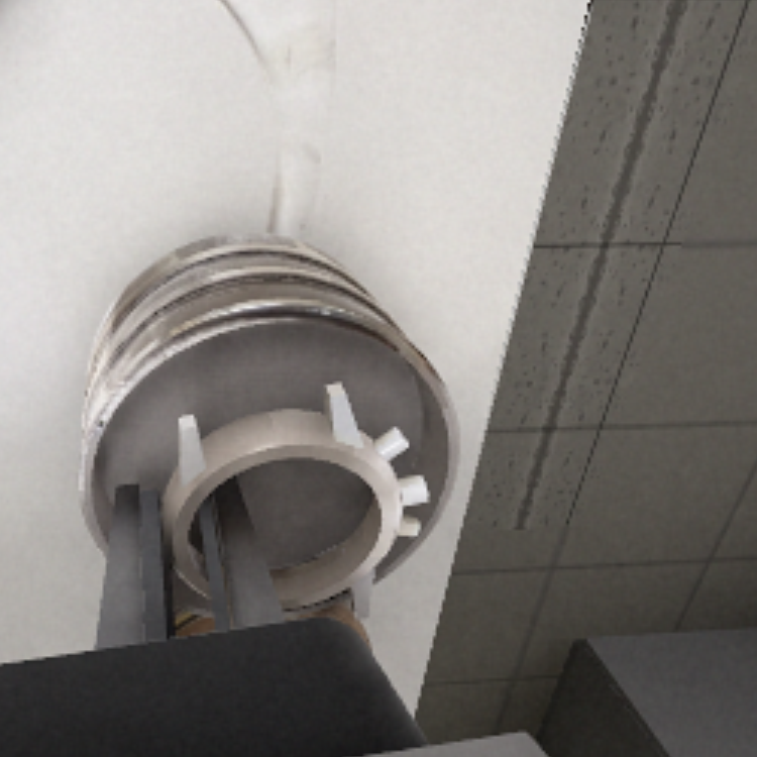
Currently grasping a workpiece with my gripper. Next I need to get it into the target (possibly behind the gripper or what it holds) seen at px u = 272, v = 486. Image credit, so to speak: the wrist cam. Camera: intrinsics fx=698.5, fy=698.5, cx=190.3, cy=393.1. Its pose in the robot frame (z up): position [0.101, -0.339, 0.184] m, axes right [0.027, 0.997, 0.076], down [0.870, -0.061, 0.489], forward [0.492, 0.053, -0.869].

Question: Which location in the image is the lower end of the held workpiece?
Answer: (275, 498)
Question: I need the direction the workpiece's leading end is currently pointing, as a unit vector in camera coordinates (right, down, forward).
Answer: [-0.08, -0.55, 0.83]
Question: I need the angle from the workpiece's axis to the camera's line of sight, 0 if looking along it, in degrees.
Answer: 43.3°
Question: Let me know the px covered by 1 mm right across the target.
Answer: 5.6
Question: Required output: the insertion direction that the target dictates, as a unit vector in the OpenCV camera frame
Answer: [-0.08, -0.49, 0.87]
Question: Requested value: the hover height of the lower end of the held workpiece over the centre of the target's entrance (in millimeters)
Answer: 3 mm
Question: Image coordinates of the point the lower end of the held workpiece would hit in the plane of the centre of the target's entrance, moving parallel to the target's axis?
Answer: (272, 488)
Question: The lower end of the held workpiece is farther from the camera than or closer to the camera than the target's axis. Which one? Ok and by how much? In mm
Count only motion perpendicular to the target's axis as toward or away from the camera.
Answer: Farther, 1 mm
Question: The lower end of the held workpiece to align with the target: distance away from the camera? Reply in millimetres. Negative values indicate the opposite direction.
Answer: -1
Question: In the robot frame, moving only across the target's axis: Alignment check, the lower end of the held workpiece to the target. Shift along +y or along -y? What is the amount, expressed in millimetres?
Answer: 0 mm
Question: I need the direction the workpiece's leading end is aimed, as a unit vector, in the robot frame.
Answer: [-0.07, 0.00, -1.00]
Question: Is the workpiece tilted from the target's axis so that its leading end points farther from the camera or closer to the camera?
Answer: Closer
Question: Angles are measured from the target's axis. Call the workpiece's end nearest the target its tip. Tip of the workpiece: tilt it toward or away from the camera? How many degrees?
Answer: Away, 3.8°
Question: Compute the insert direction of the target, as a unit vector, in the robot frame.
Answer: [0.00, 0.00, -1.00]
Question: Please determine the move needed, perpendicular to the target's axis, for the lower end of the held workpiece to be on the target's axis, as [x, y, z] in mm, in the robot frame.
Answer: [-0.5, -0.1, 0.0]
